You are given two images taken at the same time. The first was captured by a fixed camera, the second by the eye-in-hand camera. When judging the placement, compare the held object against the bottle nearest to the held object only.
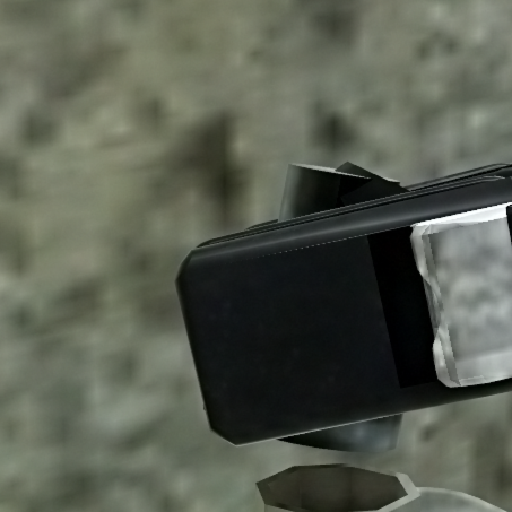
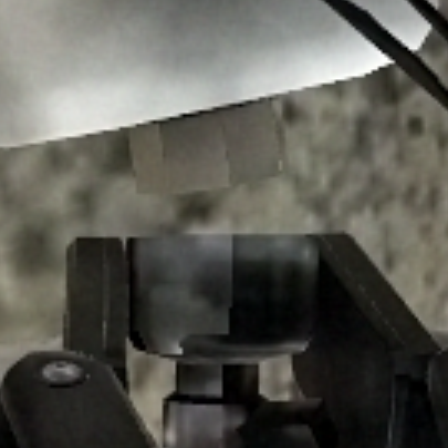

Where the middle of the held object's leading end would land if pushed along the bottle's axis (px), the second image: (213,176)
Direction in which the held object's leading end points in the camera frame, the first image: [-0.14, 0.97, 0.21]
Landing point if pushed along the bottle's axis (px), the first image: (298,489)

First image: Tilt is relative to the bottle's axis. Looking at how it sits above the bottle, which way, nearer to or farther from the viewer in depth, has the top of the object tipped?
Away from the viewer

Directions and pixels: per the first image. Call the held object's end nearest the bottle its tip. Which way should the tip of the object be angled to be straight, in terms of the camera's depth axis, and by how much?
Away from the camera, 10°
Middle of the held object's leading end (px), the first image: (298,429)
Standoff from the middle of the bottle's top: 7.6 mm
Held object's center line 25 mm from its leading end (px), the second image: (215,420)
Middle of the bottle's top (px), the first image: (336,489)
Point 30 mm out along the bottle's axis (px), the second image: (244,404)
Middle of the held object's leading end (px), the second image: (221,233)
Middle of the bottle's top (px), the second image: (213,180)
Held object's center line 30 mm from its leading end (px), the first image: (341,174)

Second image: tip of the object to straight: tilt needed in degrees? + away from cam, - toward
-9°

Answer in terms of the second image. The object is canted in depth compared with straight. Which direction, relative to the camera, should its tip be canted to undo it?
Toward the camera

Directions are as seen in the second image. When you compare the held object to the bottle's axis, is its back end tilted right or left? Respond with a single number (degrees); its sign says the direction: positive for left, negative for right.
10

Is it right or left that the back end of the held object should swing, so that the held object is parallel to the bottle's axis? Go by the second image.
Right
